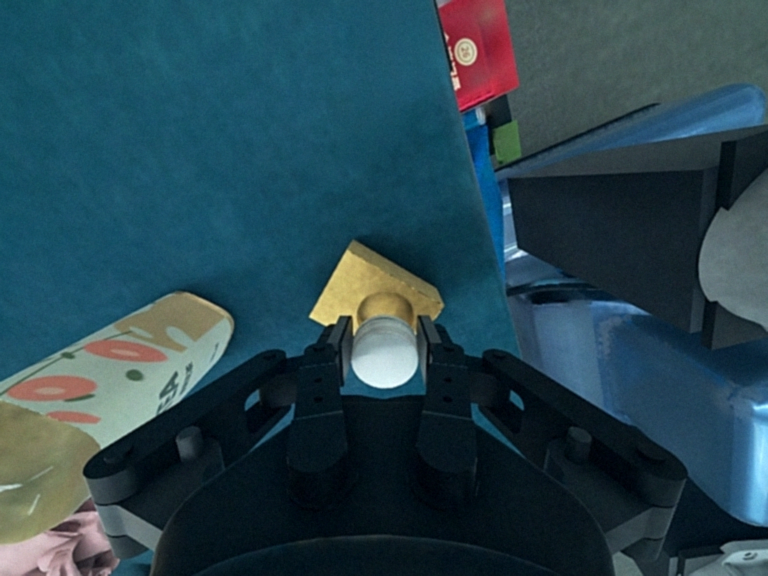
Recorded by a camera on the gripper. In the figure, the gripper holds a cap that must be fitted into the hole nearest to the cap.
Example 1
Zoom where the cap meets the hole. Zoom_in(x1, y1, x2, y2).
zoom_in(300, 250, 440, 390)
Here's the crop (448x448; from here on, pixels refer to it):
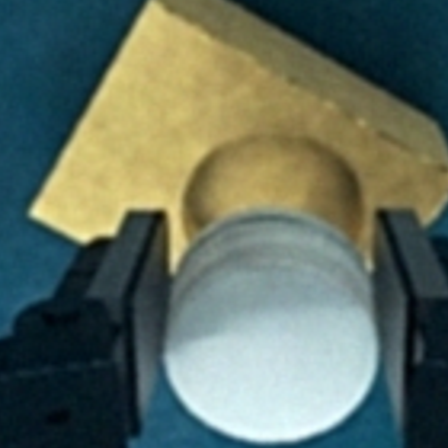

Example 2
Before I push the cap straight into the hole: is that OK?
Yes. It's lined up and straight, so guide it straight in.

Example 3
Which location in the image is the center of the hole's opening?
x=272, y=213

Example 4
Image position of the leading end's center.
x=271, y=297

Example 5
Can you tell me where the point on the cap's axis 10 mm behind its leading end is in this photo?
x=271, y=328

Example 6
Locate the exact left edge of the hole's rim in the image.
x=180, y=212

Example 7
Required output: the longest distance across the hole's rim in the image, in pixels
183

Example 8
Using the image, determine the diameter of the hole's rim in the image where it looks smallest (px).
163

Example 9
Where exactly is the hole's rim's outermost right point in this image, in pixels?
x=364, y=214

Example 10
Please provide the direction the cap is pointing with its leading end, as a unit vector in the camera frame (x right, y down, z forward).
[0.00, -0.36, 0.93]

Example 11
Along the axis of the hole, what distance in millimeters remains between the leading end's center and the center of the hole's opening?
35.3 mm

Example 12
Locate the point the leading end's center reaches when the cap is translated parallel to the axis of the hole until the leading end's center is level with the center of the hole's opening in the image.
x=272, y=211
